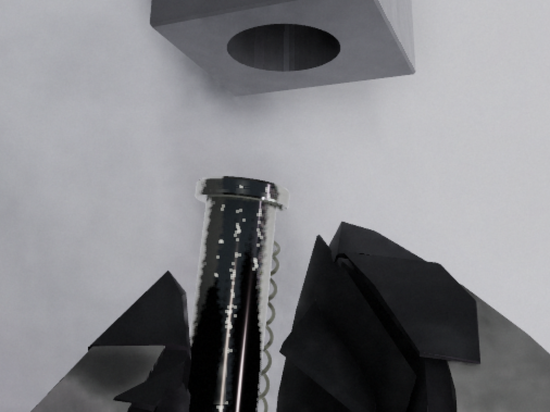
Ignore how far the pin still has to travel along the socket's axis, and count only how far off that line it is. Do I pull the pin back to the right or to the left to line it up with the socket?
right

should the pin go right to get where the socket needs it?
yes

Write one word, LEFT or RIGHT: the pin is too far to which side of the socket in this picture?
LEFT

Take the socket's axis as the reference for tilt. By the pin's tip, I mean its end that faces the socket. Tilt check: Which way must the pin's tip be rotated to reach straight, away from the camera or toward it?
The tip must be rotated 3° away from the camera.

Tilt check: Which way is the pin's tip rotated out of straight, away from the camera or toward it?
The tip is rotated 3° toward the camera.

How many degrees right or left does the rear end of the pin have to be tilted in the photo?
4° right.

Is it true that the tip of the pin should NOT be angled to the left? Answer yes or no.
no

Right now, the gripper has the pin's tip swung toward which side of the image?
Right
